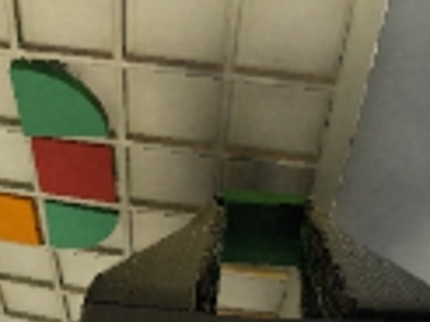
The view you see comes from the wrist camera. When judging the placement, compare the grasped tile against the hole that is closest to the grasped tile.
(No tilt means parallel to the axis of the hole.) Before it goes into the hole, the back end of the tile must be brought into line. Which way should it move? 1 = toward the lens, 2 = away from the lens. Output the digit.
2

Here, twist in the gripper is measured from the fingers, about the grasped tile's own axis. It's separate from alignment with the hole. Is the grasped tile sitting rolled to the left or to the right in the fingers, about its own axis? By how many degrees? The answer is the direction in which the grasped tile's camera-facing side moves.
right, 1°

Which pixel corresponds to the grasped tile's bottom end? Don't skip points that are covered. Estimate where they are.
(262, 224)

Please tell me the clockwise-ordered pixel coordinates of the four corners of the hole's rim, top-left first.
(223, 158), (317, 169), (303, 228), (218, 217)

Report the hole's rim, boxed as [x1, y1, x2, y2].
[218, 158, 317, 228]

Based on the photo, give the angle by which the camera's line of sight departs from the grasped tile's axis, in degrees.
44°

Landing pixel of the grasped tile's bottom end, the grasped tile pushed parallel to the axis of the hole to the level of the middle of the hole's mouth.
(265, 195)
